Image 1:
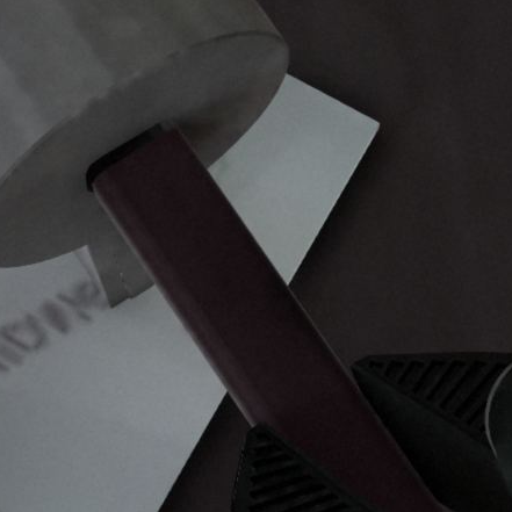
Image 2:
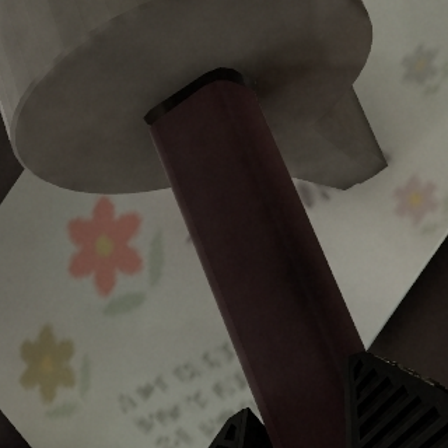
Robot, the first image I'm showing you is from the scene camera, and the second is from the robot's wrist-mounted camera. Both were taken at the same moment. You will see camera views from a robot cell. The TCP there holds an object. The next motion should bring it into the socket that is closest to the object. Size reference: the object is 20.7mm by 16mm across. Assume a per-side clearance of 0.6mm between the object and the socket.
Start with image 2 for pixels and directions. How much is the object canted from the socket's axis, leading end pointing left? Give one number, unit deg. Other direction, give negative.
+1

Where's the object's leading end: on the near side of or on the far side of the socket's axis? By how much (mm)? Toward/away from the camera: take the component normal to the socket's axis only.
Near side, 0.4 mm

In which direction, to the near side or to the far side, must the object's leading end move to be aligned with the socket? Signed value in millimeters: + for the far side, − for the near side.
+0.4

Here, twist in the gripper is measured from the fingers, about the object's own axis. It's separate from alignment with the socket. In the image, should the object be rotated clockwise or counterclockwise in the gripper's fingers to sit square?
clockwise

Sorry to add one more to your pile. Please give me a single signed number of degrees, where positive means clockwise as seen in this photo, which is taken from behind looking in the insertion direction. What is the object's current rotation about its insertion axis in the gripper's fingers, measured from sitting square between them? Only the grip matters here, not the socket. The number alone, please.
-8

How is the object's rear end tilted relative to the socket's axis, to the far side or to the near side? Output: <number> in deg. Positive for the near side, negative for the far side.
-1

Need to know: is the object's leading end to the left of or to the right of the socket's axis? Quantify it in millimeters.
Left, 0.5 mm

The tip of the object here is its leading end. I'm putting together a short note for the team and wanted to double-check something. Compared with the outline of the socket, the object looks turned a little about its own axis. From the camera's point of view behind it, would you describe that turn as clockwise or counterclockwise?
Counterclockwise

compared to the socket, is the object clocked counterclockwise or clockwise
counterclockwise

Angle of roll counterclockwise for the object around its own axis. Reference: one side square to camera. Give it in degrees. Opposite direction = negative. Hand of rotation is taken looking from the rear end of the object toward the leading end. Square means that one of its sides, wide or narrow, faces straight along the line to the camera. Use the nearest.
+29
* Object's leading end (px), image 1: x=137, y=163
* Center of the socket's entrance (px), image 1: x=132, y=154
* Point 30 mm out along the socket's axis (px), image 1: x=213, y=273
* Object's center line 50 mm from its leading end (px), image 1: x=275, y=364
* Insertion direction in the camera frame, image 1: [-0.56, -0.79, 0.24]
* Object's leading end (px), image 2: x=202, y=112
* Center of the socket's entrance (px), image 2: x=201, y=102
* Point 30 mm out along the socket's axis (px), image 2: x=252, y=231
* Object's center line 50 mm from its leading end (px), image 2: x=294, y=334
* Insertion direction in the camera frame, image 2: [-0.37, -0.89, 0.28]
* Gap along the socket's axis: 2.3 mm
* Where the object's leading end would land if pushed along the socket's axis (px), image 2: x=198, y=102
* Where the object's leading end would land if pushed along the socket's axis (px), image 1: x=131, y=154

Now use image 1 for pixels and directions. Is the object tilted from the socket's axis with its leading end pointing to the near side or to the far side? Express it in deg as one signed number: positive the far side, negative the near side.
-2

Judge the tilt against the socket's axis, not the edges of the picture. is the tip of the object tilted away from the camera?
no
